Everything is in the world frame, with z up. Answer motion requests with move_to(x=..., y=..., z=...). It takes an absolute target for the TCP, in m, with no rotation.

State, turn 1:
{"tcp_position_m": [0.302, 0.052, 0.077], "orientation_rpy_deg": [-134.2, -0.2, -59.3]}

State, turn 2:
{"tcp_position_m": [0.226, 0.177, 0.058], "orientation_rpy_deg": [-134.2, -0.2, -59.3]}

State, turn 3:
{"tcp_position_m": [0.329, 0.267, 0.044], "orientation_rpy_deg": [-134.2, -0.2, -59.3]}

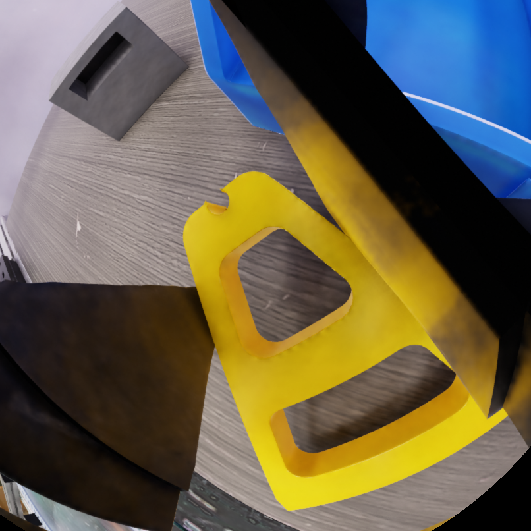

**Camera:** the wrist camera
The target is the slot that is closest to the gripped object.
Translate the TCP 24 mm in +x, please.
move_to(x=0.353, y=0.267, z=0.044)
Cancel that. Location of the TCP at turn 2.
[0.226, 0.177, 0.058]
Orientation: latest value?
[-134.2, -0.2, -59.3]
